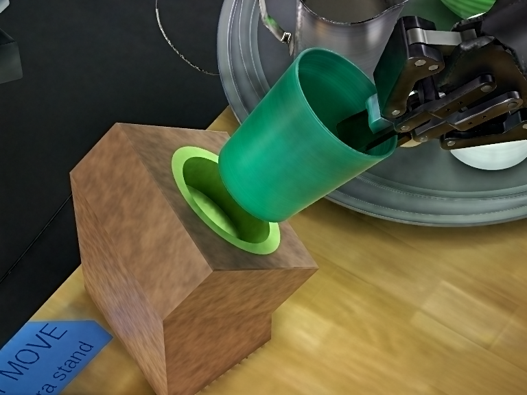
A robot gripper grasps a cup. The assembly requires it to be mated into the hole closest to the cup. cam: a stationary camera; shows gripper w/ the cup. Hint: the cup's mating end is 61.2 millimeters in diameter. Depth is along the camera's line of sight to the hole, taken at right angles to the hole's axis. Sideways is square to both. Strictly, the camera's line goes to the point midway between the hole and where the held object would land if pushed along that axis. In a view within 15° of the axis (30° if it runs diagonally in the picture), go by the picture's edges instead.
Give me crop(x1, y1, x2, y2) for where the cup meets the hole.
crop(90, 40, 400, 350)
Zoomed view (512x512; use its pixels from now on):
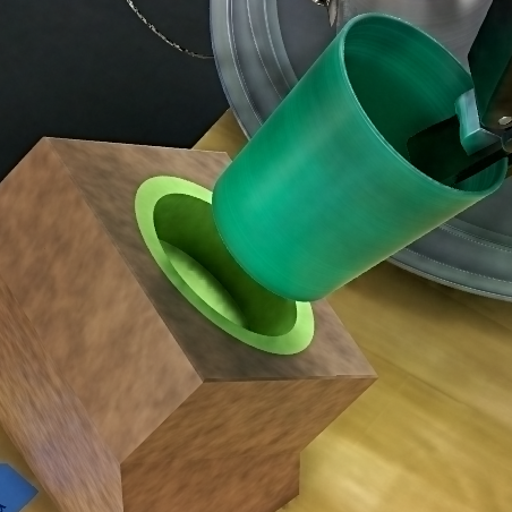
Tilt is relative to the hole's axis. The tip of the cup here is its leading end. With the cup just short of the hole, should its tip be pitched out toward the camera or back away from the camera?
Out toward the camera
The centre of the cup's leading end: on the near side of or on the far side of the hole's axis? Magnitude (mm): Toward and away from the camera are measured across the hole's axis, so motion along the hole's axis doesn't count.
near side, 3.0 mm
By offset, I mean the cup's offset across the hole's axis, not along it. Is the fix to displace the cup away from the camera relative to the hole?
Yes
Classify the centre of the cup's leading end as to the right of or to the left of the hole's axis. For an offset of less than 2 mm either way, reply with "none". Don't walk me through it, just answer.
right
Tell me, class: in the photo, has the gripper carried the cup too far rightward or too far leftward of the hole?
It has carried it too far rightward.
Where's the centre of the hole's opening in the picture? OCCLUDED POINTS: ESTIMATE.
(225, 264)
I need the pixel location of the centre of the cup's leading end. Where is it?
(271, 237)
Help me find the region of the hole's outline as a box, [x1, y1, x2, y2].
[153, 193, 296, 336]
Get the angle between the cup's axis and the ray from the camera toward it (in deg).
57°
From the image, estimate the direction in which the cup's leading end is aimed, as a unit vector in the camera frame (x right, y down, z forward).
[-0.63, 0.55, 0.55]
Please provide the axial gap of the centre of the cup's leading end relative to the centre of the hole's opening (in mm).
21.2 mm
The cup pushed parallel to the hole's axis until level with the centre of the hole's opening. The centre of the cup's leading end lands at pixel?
(232, 276)
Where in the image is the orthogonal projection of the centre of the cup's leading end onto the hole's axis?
(264, 225)
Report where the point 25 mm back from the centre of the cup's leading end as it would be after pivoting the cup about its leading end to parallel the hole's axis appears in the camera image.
(317, 191)
